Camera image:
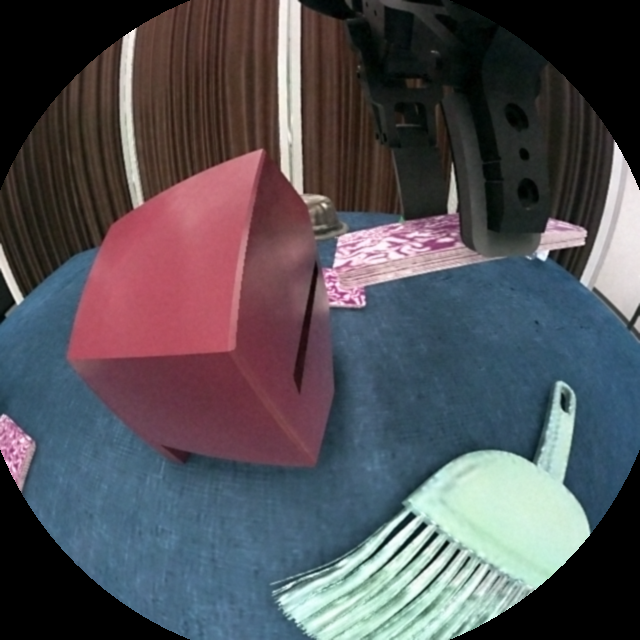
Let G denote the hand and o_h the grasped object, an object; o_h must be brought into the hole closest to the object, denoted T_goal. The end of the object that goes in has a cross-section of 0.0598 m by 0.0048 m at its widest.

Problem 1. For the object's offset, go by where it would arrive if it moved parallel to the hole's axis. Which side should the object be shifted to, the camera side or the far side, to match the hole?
The camera side, 12 mm.
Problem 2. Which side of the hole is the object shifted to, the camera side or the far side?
The far side, 12 mm.
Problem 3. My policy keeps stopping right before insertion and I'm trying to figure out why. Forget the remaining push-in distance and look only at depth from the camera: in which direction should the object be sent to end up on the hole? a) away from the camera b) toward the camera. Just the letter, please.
b
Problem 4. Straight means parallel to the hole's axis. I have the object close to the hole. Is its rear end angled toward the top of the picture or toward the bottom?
Top
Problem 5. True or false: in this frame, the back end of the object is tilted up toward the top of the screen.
True
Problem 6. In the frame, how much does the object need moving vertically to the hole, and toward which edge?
16 mm, toward the bottom edge
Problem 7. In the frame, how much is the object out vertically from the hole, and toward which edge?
16 mm, toward the top edge
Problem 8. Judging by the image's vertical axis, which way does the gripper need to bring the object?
Down
